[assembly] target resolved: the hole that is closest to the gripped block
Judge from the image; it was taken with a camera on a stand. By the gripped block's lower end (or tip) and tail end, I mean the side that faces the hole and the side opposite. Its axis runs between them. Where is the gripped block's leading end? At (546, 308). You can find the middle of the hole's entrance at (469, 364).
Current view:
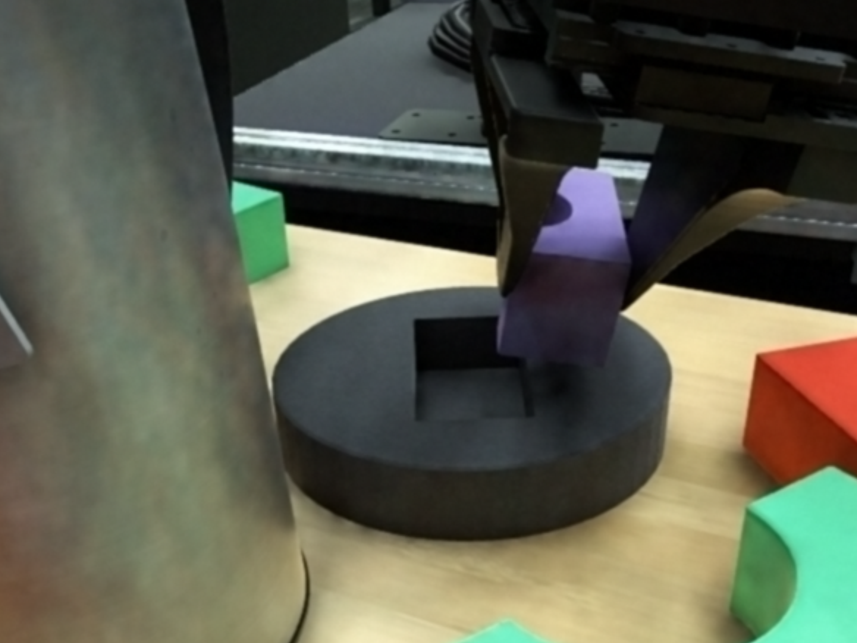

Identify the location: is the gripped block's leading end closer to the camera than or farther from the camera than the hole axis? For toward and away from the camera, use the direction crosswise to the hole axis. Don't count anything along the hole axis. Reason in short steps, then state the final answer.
Lower end at (546, 308), hole at (469, 364)
Gap along the axis ≈ 14.6 mm
Pushed straight in, it lands at (545, 346)
Its miss has a component of 17.1 px farther from the camera
Scale that way ≈ 1.25 px/mm
Offset = 17.1 / 1.25 = 13.7 mm
Answer: Farther
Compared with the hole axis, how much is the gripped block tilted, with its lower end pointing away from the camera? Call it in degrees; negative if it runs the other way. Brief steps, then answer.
If it were straight, the gripped block would be seen about 66° from end-on
It's seen about 64° from end-on
Its tail end leans 66 - 64 = 2° closer to the camera, so its lower end points farther from the camera
Answer: 2
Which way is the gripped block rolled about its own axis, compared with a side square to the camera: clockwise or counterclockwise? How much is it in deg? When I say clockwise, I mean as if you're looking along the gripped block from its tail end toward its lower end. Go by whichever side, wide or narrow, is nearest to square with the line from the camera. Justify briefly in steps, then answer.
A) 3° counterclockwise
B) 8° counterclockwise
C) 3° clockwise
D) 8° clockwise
Across its lower end, its midline runs from (496, 302) to (597, 315)
Square to the camera, that would run from (497, 299) to (597, 318)
So it's rolled about 8° counterclockwise
Answer: B
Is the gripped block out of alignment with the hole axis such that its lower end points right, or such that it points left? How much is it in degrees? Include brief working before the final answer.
Lower end at (546, 308)
30 mm back along its center line: (564, 228)
If it were straight, that would be at (549, 225)
The difference has a component of 14.3 px right
At about 2.98 px/mm, that's 14.3 / 2.98 = 4.8 mm
Its tail end leans asin(4.8 / 30) = 9° that way, so its lower end points left
Answer: Left, 9°
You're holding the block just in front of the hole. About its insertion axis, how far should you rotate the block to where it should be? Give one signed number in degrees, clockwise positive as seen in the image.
-2°
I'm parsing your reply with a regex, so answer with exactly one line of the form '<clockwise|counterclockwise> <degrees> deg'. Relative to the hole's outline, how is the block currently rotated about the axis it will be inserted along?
clockwise 2 deg
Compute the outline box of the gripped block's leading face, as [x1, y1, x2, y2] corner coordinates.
[495, 256, 605, 368]
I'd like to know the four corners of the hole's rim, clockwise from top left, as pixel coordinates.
(413, 318), (519, 314), (535, 417), (410, 421)
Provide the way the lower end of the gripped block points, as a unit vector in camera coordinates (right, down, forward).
[-0.11, 0.75, 0.65]
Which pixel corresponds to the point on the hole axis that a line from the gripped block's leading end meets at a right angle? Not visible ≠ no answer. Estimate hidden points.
(468, 325)
